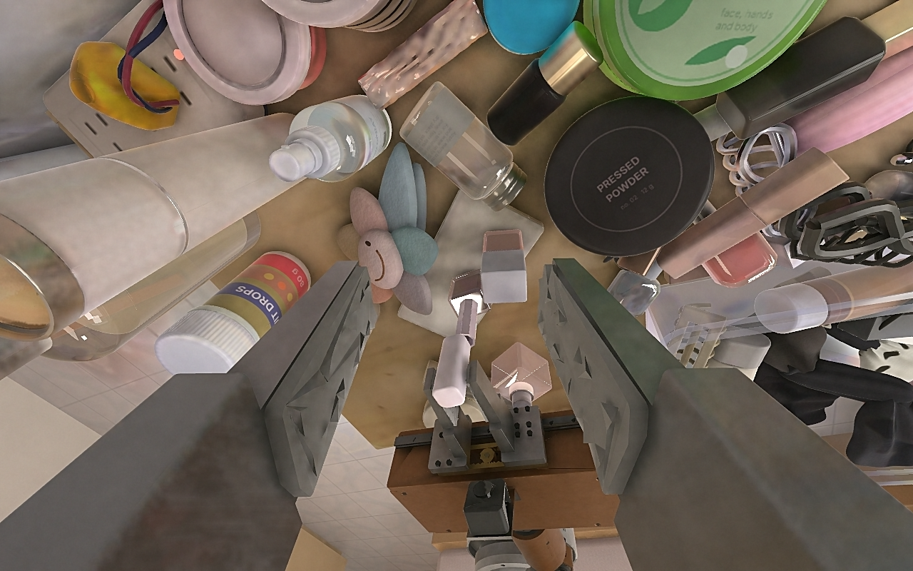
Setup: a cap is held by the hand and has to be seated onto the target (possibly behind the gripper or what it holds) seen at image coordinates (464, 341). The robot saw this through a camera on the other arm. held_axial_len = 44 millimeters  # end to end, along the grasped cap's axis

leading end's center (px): [456, 344]
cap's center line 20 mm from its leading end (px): [453, 366]
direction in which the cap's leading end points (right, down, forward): [0.11, -0.54, 0.84]
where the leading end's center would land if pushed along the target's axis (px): [457, 338]
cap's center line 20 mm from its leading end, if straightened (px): [453, 366]
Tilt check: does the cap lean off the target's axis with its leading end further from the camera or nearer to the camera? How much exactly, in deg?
1° further
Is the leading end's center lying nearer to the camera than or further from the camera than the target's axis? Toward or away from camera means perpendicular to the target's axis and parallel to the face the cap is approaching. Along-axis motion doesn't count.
nearer
